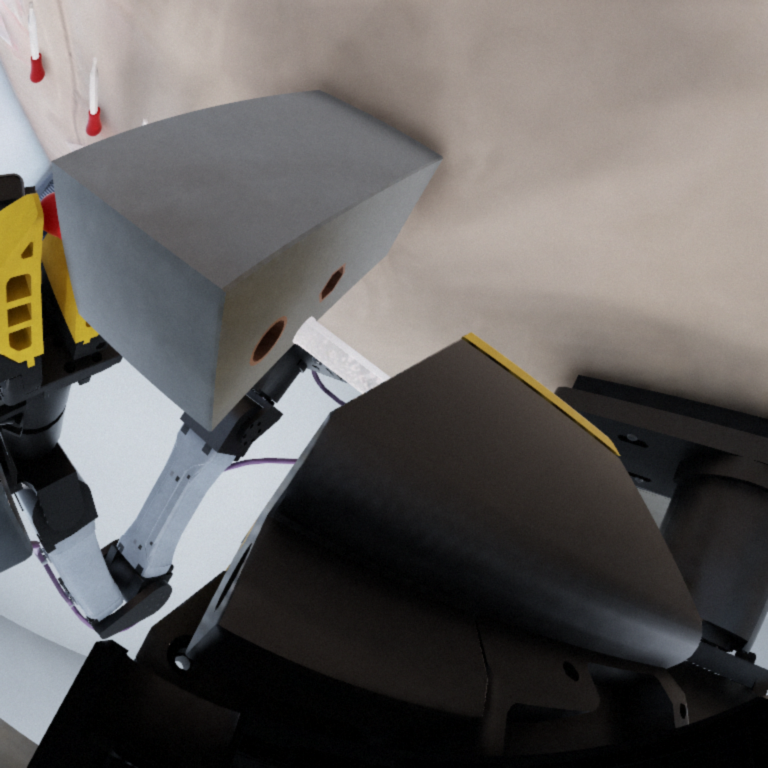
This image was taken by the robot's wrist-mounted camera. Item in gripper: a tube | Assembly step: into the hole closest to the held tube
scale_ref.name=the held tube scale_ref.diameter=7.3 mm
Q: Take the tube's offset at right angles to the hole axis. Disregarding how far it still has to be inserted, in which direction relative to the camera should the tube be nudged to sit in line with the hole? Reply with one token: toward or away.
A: toward
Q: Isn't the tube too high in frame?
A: Yes
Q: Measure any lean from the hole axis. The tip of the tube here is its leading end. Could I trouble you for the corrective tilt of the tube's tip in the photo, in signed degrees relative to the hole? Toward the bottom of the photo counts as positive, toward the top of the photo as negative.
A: +2°
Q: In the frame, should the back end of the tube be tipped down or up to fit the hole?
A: up
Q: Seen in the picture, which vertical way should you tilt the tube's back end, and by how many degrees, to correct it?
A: Up, 2°
